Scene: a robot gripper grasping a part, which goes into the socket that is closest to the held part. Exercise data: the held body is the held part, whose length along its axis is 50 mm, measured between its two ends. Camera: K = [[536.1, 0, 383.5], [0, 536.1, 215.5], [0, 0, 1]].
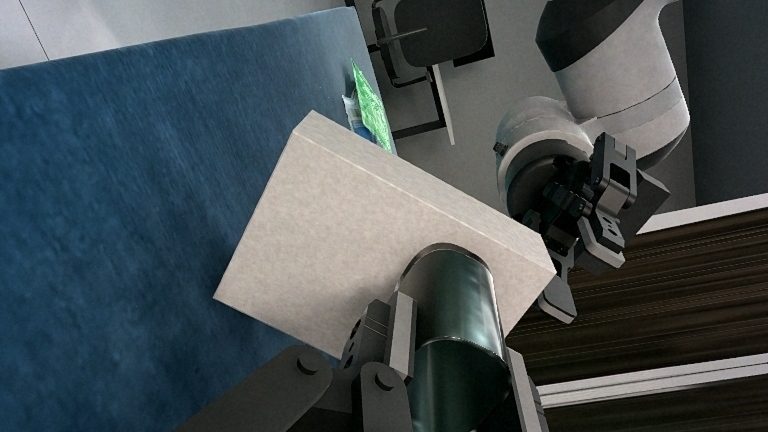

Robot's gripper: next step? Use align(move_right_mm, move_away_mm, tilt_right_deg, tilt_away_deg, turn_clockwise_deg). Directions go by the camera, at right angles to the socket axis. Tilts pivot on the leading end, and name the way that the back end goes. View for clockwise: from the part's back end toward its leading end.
align(-0.3, 4.7, 1, -2, 0)
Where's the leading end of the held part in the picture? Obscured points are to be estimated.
(442, 294)
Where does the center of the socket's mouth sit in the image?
(441, 289)
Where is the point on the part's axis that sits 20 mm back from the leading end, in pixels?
(443, 327)
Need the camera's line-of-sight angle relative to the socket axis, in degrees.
31
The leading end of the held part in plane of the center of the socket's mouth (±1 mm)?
no
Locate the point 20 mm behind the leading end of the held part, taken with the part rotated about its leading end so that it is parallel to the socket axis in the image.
(443, 326)
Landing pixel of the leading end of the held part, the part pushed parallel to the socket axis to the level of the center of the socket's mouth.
(442, 278)
